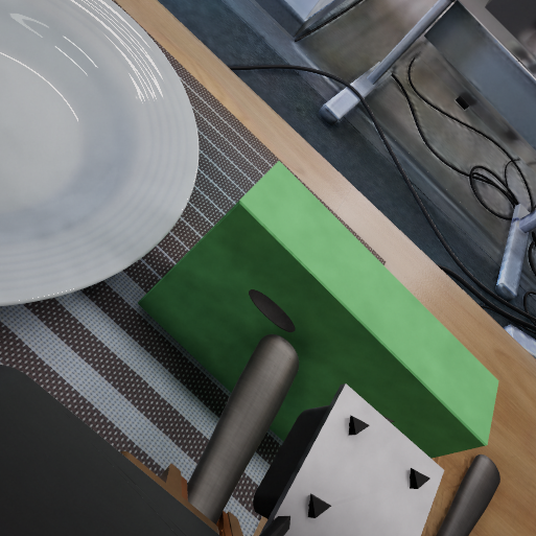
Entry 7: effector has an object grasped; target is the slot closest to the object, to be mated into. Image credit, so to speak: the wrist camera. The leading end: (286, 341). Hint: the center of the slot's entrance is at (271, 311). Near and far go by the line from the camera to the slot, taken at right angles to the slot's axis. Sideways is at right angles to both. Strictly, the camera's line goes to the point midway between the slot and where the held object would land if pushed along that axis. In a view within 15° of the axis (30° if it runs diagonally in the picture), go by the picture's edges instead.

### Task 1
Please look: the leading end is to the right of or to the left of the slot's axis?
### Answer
Right

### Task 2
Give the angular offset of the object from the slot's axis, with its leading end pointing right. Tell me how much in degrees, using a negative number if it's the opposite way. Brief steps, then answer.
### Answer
Leading end at (286, 341)
50 mm back along its center line: (229, 447)
If it were straight, that would be at (222, 445)
The difference has a component of 7.3 px right
At about 3.04 px/mm, that's 7.3 / 3.04 = 2.4 mm
Its tail end leans asin(2.4 / 50) = 3° that way, so its leading end points left
Answer: -3

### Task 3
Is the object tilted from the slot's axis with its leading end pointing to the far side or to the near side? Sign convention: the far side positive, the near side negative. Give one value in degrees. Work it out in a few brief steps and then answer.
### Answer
Leading end at (286, 341)
50 mm back along its center line: (229, 447)
If it were straight, that would be at (222, 445)
The difference has a component of 2.7 px to the near side
At about 1.37 px/mm, that's 2.7 / 1.37 = 2.0 mm
Its tail end leans asin(2.0 / 50) = 2° that way, so its leading end points to the far side
Answer: 2

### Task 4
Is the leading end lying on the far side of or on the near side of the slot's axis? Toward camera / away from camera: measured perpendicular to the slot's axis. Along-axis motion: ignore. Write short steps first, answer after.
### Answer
Leading end at (286, 341), slot at (271, 311)
Gap along the axis ≈ 3.7 mm
Pushed straight in, it lands at (290, 335)
Its miss has a component of 9.7 px to the far side
Scale that way ≈ 1.53 px/mm
Offset = 9.7 / 1.53 = 6.3 mm
Answer: Far side
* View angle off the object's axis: 51°
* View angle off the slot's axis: 52°
